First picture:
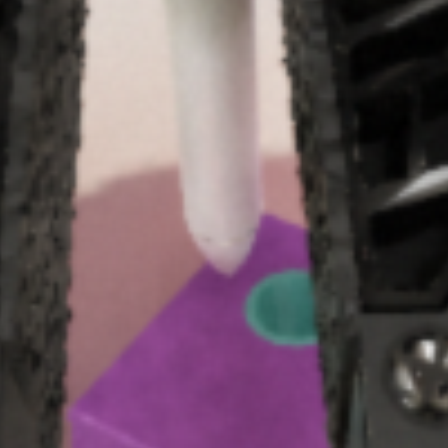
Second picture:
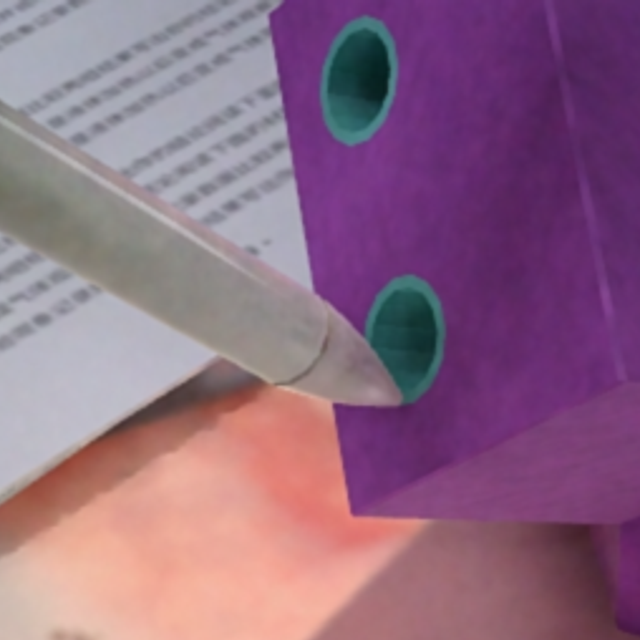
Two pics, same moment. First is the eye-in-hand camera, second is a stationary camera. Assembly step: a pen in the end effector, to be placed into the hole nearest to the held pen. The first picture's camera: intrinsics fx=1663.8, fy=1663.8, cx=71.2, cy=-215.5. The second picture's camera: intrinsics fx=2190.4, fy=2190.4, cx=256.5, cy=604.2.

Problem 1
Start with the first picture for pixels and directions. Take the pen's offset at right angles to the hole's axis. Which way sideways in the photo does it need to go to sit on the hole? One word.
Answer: right

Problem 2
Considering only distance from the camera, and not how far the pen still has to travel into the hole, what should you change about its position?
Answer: Move it closer to the camera

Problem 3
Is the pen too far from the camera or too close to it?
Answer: Too far from the camera, by 2 mm.

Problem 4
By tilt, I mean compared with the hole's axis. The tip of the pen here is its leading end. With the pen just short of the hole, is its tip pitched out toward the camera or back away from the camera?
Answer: Back away from the camera

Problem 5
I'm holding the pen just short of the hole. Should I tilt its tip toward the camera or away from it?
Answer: Toward the camera.

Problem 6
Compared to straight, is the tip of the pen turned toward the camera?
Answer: No
